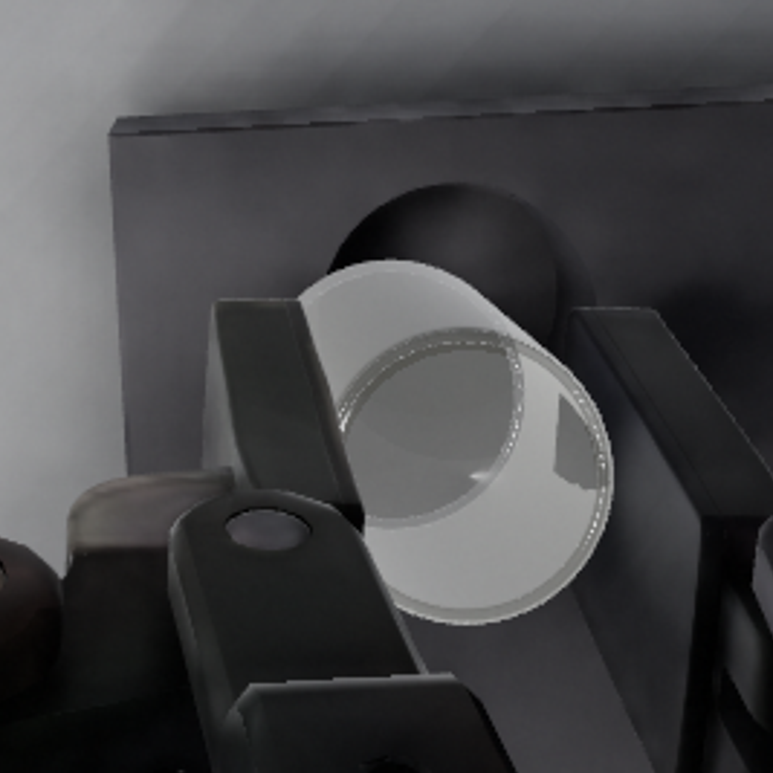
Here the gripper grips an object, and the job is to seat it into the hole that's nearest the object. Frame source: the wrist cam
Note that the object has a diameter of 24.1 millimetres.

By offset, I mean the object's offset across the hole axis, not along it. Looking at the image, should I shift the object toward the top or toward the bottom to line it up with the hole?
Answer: Shift it toward the top of the image.

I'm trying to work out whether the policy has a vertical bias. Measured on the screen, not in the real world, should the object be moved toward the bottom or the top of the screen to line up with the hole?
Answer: Top

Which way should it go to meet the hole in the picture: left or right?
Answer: Right

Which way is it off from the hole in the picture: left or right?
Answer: Left

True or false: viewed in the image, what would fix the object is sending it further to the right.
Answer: True

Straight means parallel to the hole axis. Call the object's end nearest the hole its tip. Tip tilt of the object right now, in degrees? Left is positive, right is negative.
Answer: +4°

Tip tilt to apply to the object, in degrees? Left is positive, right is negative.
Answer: -4°
